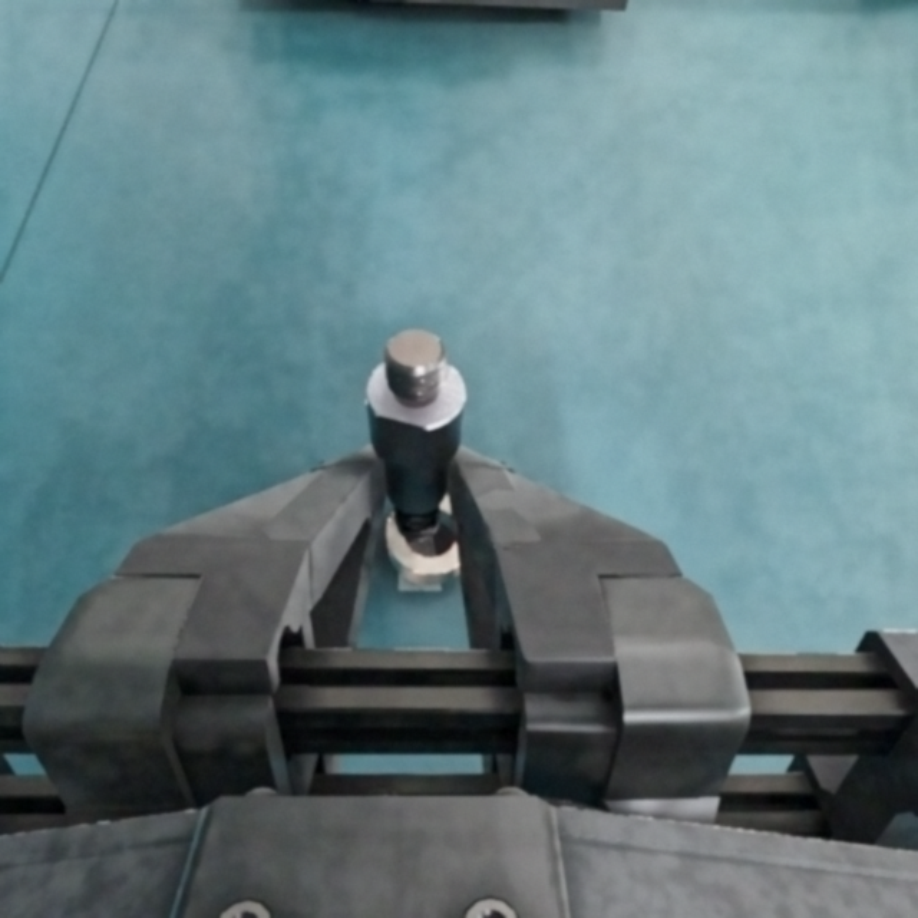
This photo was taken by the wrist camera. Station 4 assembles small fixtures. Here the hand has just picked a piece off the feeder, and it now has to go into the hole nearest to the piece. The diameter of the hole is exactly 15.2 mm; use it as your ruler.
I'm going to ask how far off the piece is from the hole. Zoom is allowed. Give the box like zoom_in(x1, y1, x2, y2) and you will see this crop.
zoom_in(300, 400, 520, 620)
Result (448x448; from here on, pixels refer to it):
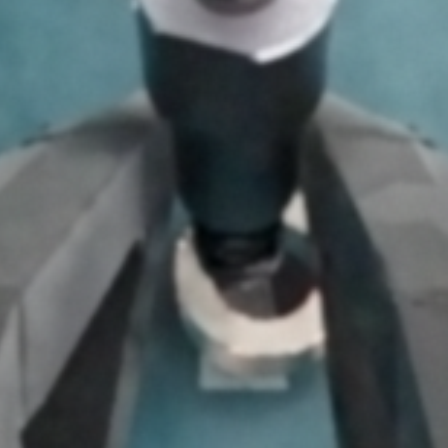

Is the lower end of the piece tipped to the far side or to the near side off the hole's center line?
Near side

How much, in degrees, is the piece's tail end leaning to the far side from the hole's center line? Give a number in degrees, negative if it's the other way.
6
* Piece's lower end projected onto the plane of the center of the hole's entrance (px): (239, 284)
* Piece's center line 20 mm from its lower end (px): (238, 173)
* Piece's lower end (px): (238, 255)
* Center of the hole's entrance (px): (265, 269)
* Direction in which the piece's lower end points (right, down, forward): [-0.05, 0.57, 0.82]

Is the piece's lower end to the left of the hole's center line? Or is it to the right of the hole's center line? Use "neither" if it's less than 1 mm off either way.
Left
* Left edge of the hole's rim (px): (210, 269)

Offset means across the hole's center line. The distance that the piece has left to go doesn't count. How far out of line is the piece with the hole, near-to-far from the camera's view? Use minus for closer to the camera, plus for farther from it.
-2.2 mm

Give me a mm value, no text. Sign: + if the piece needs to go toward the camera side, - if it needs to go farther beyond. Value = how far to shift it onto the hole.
-2.2
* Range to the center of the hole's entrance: 18.6 cm
